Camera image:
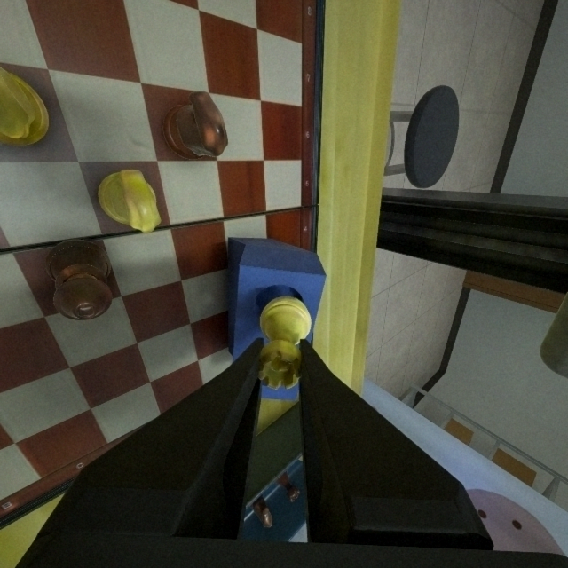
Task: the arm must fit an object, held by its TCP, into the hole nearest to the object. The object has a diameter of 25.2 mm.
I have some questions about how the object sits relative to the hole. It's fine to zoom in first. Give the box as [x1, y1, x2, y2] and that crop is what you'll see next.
[180, 230, 380, 430]
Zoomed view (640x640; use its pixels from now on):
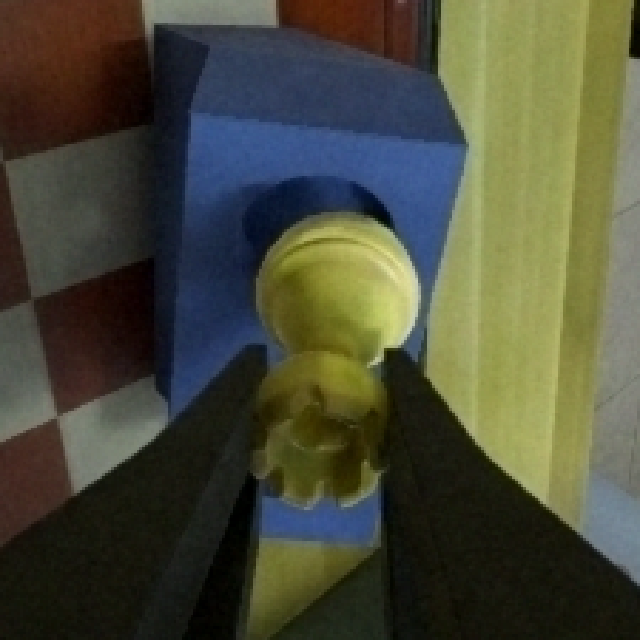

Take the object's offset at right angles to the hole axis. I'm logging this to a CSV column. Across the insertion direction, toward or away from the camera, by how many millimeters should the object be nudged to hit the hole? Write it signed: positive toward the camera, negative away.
-2.1

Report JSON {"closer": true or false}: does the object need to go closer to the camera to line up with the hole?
{"closer": false}

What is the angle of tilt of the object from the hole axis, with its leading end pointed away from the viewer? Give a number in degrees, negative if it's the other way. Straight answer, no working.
+4

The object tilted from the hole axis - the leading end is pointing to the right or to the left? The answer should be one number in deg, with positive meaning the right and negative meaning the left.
+6

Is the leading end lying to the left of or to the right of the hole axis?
Right
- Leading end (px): [340, 274]
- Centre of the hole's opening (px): [316, 246]
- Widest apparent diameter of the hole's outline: 161 px
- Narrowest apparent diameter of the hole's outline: 136 px
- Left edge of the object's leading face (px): [268, 274]
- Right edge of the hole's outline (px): [397, 242]
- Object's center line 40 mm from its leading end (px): [318, 445]
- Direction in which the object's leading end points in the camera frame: [0.07, -0.38, 0.92]
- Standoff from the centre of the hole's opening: 12.2 mm
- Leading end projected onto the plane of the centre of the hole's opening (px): [337, 235]
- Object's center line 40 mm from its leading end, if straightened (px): [353, 464]
